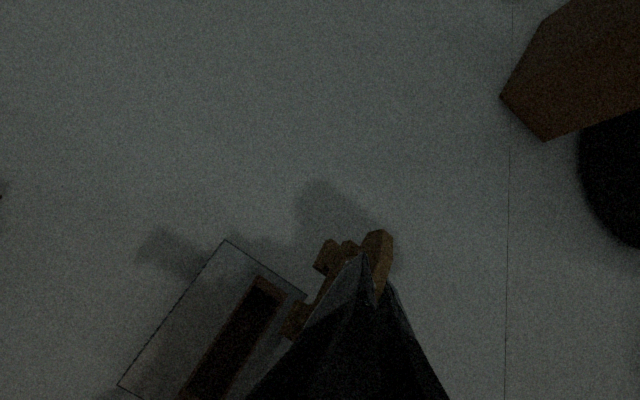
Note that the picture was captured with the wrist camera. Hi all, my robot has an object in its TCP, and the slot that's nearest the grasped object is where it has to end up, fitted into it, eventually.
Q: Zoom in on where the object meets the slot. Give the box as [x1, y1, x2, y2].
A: [120, 60, 460, 400]
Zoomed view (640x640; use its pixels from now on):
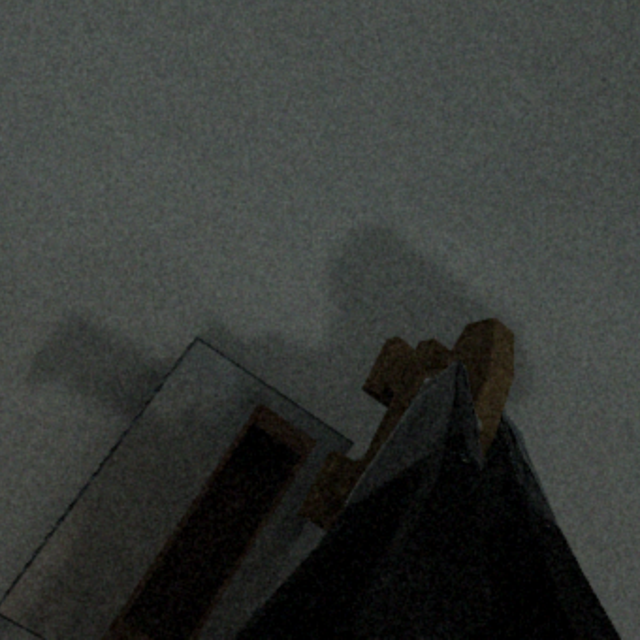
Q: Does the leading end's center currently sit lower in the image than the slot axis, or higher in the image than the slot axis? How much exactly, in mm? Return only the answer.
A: Higher, 23.8 mm
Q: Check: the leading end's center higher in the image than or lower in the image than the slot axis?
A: Higher
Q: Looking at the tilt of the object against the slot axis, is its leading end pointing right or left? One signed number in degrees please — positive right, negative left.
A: -10
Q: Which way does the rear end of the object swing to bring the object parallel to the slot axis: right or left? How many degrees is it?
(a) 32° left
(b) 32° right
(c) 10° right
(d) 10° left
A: d
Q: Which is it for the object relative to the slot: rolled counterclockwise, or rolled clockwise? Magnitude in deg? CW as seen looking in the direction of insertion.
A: Counterclockwise, 1°
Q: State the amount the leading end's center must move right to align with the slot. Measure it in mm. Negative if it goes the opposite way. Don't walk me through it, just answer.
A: -30.5
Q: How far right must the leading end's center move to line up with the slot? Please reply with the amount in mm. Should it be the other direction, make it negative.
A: -30.5
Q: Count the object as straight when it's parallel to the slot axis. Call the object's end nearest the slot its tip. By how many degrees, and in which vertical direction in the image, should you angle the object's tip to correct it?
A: 3° up
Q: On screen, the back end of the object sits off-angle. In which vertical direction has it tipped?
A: Up
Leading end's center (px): (363, 431)
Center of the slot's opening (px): (218, 532)
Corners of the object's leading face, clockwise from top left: (387, 338), (419, 362), (336, 537), (297, 513)
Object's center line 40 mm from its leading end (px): (469, 430)
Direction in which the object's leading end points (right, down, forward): [-0.50, 0.23, 0.83]
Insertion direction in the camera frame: [-0.34, 0.19, 0.92]
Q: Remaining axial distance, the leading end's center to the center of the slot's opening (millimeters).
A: Can't tell exactly when looking along the axis: probably 16 to 33 mm. A look from the side would settle it.
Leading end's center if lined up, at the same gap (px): (226, 550)
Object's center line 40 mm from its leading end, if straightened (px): (436, 445)
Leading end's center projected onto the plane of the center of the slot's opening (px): (341, 426)
